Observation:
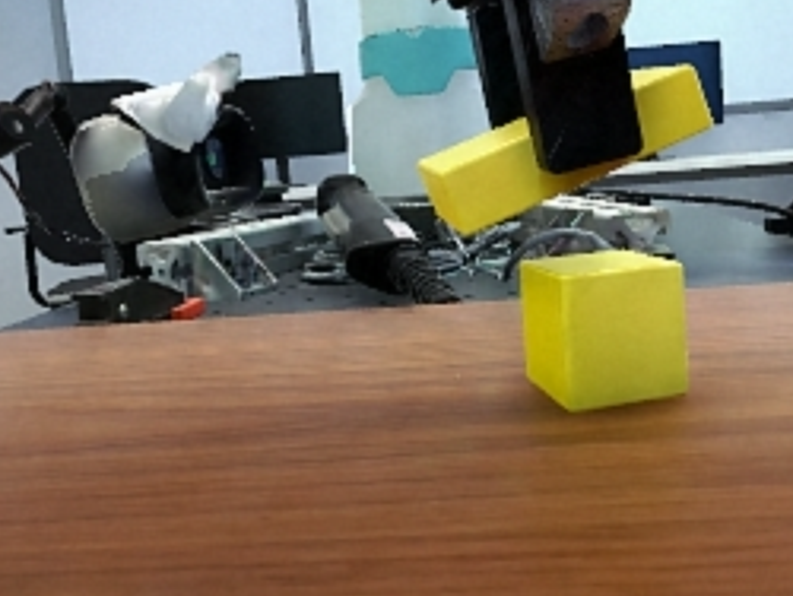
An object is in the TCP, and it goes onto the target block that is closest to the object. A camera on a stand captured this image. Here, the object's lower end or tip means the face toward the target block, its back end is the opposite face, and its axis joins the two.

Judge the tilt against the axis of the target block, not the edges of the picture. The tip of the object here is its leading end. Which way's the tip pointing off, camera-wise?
Away from the camera.

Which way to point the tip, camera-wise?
Toward the camera.

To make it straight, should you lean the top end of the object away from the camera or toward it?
away

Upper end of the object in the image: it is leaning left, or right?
left

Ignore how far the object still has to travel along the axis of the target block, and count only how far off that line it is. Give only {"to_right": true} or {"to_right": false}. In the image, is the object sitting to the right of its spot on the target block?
{"to_right": false}

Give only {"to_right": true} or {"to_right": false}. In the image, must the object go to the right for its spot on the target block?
{"to_right": true}

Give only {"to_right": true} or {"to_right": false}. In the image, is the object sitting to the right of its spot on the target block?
{"to_right": false}
